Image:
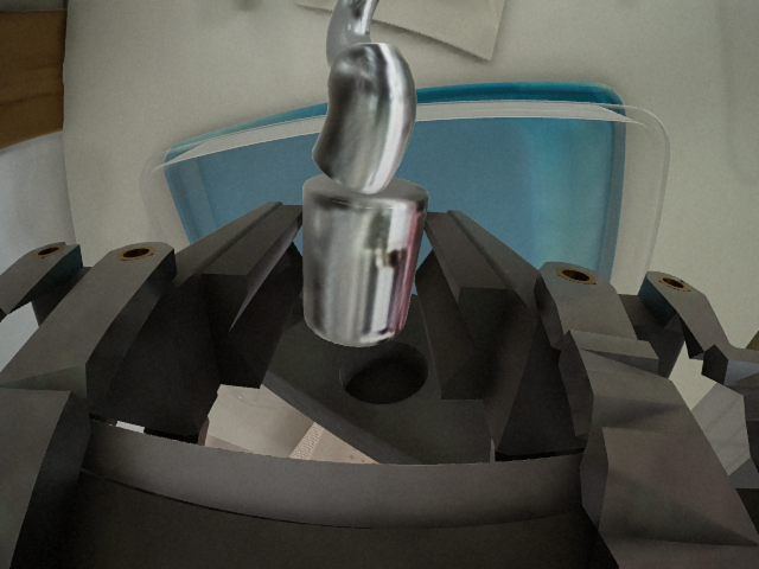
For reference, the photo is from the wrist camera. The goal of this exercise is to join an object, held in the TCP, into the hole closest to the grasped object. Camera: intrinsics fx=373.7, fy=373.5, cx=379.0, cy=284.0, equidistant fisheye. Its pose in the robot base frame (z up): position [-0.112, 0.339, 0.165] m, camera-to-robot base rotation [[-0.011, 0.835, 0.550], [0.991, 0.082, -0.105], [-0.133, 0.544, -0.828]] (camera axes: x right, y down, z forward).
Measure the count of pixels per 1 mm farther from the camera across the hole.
1.9
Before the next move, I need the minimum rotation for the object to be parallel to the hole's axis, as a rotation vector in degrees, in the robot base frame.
[0, 4, 11]
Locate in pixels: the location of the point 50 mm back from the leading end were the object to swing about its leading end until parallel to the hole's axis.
(331,149)
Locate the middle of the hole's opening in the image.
(383,370)
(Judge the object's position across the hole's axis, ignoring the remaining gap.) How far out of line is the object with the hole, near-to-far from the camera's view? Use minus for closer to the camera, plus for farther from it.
-6 mm
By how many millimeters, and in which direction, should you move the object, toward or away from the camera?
6 mm away from the camera
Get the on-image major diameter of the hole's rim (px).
89 px
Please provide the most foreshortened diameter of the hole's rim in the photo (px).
63 px
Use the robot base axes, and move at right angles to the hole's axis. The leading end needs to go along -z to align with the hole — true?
Yes
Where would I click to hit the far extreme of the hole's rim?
(378,341)
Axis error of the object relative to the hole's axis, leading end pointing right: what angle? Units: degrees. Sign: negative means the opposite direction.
-11
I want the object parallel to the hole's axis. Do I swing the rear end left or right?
Left
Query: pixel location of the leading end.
(354,315)
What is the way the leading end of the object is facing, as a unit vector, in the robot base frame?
[0.99, -0.09, 0.06]
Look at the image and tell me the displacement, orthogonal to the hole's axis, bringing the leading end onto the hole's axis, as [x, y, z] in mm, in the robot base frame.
[-0.5, 5.4, -7.4]
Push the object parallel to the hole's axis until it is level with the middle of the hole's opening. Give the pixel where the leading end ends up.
(366,384)
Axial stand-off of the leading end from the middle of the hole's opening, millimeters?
31 mm
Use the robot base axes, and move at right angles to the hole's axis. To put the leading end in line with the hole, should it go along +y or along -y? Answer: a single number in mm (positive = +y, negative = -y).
5
